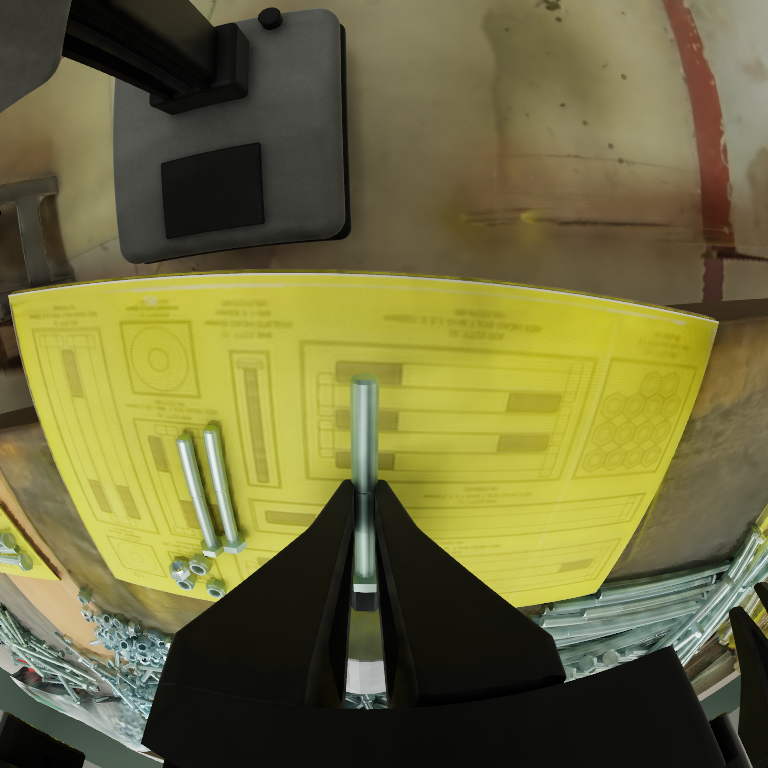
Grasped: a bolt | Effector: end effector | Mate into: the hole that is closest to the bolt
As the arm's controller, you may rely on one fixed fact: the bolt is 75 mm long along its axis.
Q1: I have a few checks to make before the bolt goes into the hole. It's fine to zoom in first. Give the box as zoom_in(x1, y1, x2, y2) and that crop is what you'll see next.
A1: zoom_in(260, 430, 480, 650)
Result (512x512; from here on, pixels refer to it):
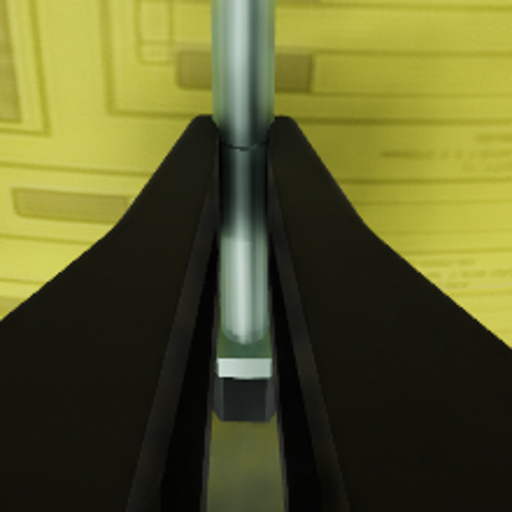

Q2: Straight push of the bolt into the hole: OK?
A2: Not yet. Tilt the bolt's rear end 5.1 degrees toward the camera, pivoting on its leading end. Shift the bolt 0.5 cm away from the camera. Then guide it straight in.

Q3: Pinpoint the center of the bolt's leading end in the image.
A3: (245, 349)

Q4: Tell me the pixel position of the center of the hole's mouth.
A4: (245, 389)

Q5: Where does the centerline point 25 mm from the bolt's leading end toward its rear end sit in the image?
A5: (244, 230)

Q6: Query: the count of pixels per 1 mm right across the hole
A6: 5.8

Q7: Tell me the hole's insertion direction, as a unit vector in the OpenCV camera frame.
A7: [-0.04, 0.91, 0.41]

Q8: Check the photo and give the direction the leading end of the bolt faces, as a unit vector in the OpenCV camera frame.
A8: [-0.02, 0.94, 0.33]

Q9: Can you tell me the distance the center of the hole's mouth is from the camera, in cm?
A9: 15.8 cm

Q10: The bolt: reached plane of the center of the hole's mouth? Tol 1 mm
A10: No

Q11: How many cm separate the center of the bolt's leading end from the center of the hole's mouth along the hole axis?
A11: 2.0 cm

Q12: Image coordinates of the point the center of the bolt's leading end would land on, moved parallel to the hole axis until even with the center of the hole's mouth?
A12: (244, 414)

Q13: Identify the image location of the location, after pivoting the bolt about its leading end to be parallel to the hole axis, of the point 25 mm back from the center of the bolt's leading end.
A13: (247, 242)
